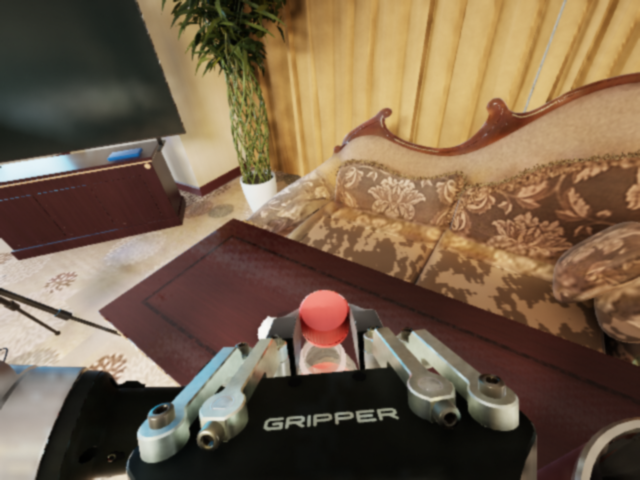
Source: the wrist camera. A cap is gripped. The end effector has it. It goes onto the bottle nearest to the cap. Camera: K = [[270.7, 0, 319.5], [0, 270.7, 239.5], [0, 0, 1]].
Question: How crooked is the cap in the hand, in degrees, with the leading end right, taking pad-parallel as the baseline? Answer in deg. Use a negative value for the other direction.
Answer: -0.9
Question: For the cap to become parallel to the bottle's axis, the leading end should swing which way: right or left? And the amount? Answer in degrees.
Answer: 0.8° right
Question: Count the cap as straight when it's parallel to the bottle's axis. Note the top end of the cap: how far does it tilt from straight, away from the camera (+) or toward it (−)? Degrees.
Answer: -4.9°
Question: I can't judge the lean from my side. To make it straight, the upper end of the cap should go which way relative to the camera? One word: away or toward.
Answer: away
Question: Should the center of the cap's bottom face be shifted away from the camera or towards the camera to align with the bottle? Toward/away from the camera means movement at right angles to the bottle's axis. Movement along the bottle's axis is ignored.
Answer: Towards
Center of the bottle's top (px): (322, 358)
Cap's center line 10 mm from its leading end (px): (324, 316)
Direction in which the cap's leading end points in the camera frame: [0.05, 0.72, 0.69]
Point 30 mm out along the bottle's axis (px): (319, 333)
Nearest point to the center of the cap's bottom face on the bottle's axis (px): (319, 332)
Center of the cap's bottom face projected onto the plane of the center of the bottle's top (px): (327, 349)
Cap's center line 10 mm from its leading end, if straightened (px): (324, 314)
